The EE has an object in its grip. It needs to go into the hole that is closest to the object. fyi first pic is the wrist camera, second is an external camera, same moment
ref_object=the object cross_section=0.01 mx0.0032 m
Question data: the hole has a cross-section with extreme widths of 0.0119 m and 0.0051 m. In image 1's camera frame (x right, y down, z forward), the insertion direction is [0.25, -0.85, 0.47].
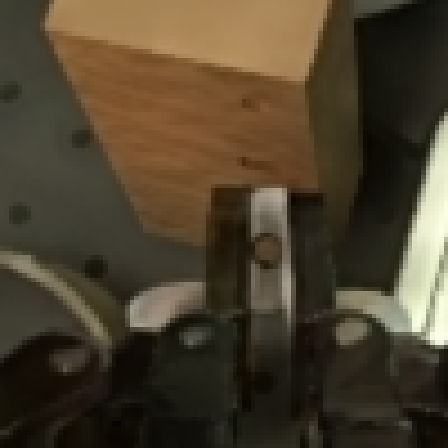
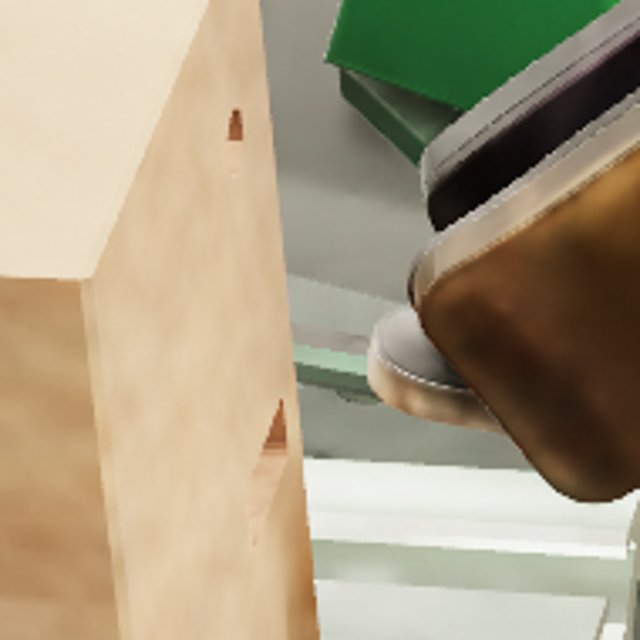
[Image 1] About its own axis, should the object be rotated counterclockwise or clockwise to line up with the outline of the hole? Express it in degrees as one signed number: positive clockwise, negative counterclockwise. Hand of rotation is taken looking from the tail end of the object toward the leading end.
-1
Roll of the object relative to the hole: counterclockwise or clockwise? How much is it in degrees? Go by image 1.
1° clockwise
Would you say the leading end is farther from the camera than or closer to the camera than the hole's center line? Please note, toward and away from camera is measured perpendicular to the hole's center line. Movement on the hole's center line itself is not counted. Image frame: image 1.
Closer
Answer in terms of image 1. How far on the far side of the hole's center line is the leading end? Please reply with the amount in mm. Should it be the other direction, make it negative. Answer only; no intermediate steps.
-8.8
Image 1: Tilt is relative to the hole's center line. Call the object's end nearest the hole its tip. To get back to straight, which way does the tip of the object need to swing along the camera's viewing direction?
Away from the camera
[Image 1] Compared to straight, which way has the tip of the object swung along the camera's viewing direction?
Toward the camera
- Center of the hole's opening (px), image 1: (269, 168)
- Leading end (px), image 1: (270, 187)
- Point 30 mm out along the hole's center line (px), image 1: (226, 311)
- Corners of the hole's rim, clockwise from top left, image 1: (239, 156), (298, 169), (300, 179), (242, 166)
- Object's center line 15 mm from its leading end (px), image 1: (267, 268)
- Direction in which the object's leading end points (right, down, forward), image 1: [0.03, -0.98, 0.22]
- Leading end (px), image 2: (369, 352)
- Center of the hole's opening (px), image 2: (268, 472)
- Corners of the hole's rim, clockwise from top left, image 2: (282, 394), (288, 455), (253, 551), (246, 490)
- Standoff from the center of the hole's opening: 7.2 mm
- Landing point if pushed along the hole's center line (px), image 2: (266, 347)
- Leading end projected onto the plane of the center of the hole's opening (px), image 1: (280, 153)
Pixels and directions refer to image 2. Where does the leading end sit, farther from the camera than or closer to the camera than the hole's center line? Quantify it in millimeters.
2.3 mm closer
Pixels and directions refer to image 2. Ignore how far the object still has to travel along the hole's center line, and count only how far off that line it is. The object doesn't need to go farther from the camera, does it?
Yes, it does.
